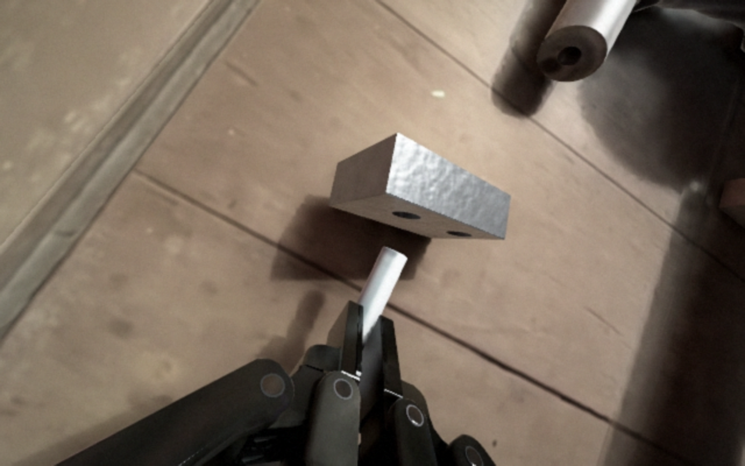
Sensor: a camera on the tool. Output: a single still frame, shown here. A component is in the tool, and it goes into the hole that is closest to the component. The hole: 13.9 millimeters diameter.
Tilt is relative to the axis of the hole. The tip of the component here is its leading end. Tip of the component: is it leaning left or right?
Right.
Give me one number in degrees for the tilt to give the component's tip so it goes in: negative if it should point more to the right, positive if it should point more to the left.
+15°
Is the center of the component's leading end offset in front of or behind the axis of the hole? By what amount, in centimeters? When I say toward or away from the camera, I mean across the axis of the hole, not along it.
Unclear from this view: probably between 0.90 cm in front and 0.30 cm behind. I'd look again from closer, or from another side.
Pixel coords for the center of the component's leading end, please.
(395, 252)
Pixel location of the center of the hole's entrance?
(406, 215)
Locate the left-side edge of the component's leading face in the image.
(383, 246)
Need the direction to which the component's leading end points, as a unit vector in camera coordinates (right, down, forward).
[0.44, -0.89, 0.11]
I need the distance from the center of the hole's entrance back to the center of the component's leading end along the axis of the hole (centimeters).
1.85
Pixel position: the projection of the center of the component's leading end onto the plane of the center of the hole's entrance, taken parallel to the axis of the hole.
(402, 212)
